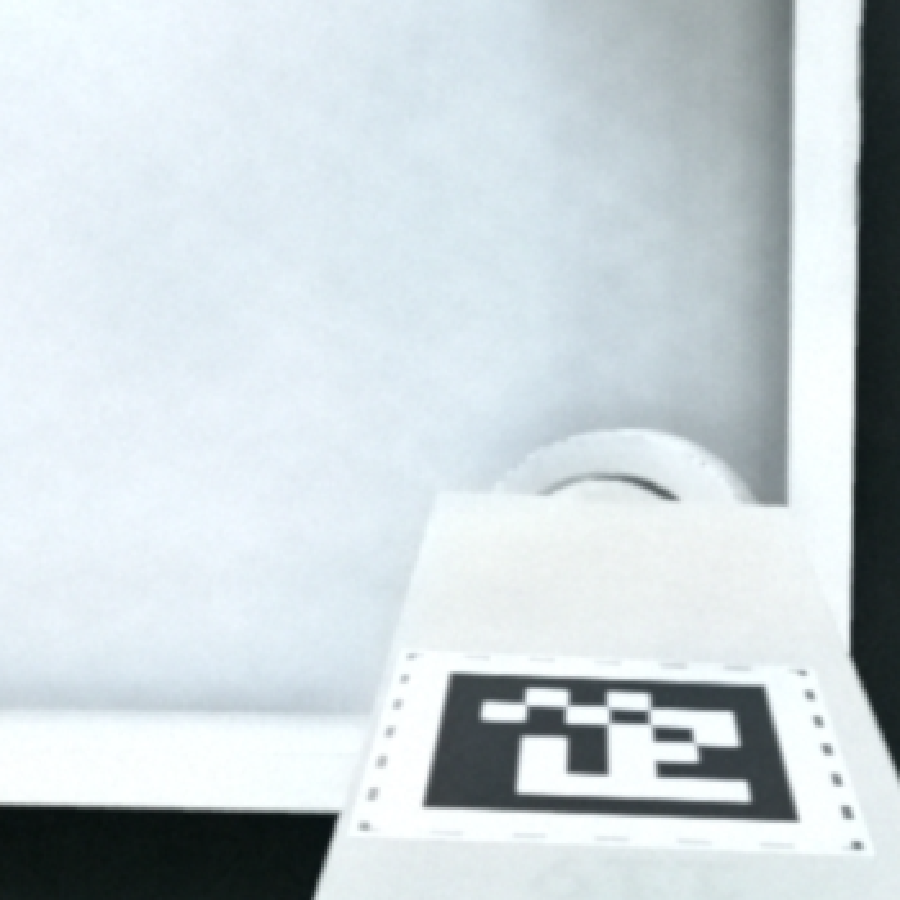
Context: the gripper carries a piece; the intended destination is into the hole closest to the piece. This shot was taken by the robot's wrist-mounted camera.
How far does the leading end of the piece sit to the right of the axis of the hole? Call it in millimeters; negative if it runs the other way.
0.3

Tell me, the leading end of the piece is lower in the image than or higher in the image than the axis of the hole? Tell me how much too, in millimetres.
higher, 2.0 mm

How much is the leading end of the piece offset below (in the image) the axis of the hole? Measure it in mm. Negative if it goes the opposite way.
-2.0

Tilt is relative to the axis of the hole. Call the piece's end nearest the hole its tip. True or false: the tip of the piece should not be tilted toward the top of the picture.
True

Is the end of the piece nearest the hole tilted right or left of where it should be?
left

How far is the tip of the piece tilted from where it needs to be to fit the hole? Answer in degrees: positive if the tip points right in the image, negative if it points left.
-8°
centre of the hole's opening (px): (606, 587)
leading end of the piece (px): (603, 573)
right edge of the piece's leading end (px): (701, 570)
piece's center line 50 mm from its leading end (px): (609, 777)
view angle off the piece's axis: 18°

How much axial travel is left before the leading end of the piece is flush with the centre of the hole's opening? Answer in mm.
Unclear when looking along the axis: roughly 1 to 20 mm. A look from the side would help.
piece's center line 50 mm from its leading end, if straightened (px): (518, 635)
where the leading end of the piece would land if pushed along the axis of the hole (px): (609, 568)
